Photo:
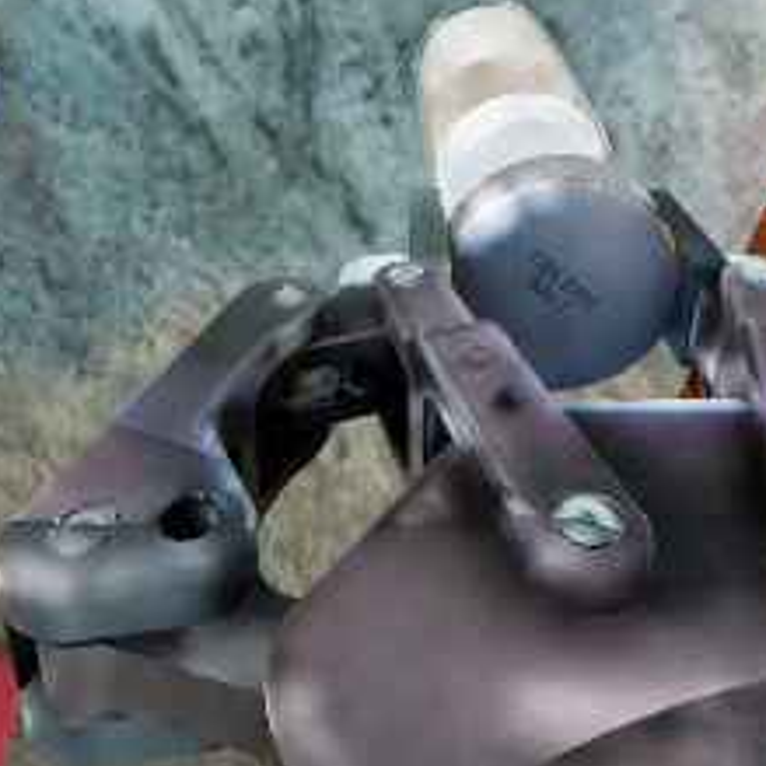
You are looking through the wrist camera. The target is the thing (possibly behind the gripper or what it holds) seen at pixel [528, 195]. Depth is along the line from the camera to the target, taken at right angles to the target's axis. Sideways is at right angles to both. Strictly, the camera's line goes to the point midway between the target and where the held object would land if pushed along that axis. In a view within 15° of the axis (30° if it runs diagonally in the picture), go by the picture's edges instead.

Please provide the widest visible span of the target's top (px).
177 px
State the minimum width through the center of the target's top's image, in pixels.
146 px
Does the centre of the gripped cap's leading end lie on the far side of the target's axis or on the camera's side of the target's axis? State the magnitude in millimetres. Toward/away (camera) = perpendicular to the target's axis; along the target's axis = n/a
far side, 0.4 mm
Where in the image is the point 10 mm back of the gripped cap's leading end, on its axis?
[558, 280]
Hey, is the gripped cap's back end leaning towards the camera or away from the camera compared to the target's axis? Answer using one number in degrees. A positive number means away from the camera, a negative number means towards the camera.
-10
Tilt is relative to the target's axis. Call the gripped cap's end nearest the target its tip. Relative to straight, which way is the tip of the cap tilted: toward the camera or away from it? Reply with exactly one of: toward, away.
away
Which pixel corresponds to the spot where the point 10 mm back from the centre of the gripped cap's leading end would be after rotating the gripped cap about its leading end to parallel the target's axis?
[560, 288]
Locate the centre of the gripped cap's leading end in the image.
[549, 257]
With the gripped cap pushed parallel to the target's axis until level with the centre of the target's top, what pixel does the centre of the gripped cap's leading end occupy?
[528, 196]
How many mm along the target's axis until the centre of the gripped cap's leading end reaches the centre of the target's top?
23.5 mm
